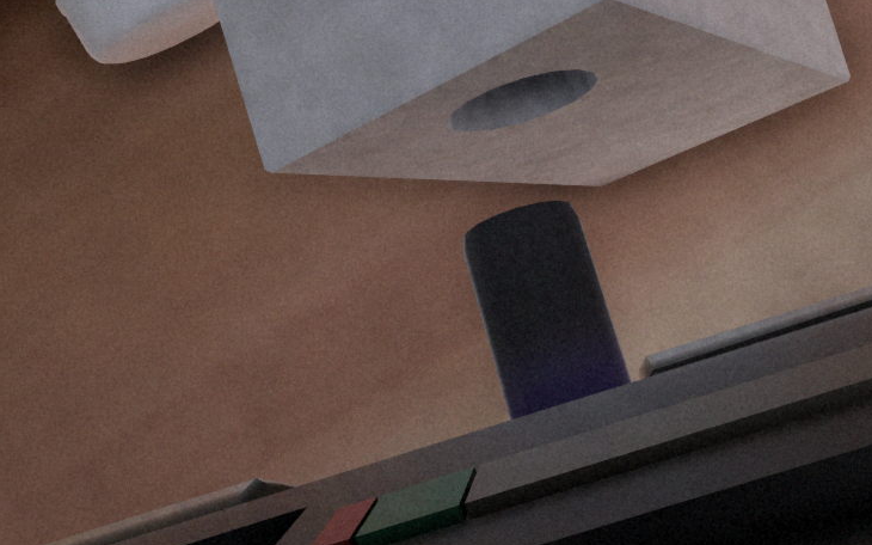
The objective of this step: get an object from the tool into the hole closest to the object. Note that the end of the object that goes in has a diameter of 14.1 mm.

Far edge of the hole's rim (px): (527, 121)
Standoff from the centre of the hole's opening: 13 mm
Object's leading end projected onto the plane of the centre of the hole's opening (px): (483, 113)
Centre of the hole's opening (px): (522, 102)
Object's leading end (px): (517, 223)
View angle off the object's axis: 75°
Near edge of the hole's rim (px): (517, 79)
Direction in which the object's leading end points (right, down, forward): [-0.30, -0.95, 0.12]
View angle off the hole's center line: 75°
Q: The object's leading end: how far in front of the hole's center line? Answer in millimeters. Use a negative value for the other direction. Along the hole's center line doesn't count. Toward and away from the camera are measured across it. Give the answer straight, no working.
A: 0
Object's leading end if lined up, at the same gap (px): (556, 211)
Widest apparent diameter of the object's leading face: 120 px
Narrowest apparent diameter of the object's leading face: 31 px
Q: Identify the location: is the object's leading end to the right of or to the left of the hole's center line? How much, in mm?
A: Left, 5 mm
